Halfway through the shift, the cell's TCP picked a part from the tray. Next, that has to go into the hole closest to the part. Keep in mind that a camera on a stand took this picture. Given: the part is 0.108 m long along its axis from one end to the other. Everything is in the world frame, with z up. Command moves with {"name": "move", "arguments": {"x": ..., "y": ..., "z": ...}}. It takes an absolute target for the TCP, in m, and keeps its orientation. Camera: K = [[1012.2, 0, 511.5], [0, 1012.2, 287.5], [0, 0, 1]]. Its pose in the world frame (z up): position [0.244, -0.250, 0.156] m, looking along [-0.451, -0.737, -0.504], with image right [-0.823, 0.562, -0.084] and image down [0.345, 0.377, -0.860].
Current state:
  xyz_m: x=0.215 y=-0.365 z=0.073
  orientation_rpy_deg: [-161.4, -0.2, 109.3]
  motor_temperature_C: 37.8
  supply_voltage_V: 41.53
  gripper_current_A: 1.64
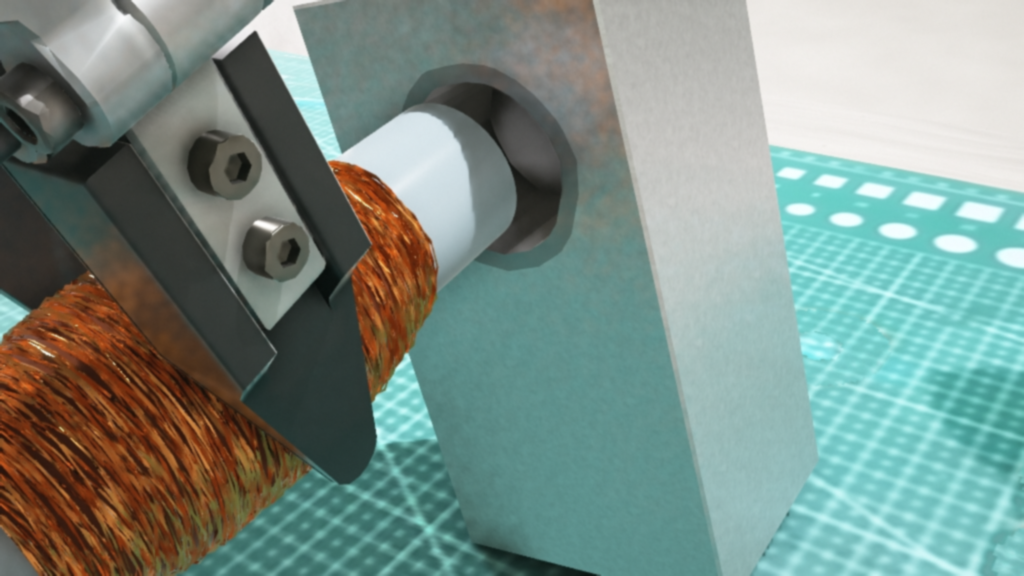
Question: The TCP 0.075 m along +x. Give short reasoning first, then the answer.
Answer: Now at x=0.215 y=-0.365 z=0.073
Move by x=0.075 y=0.000 z=0.000
x: 0.215 + 0.075 = 0.290
y: -0.365 + 0.000 = -0.365
z: 0.073 + 0.000 = 0.073
So: {"name": "move", "arguments": {"x": 0.290, "y": -0.365, "z": 0.073}}
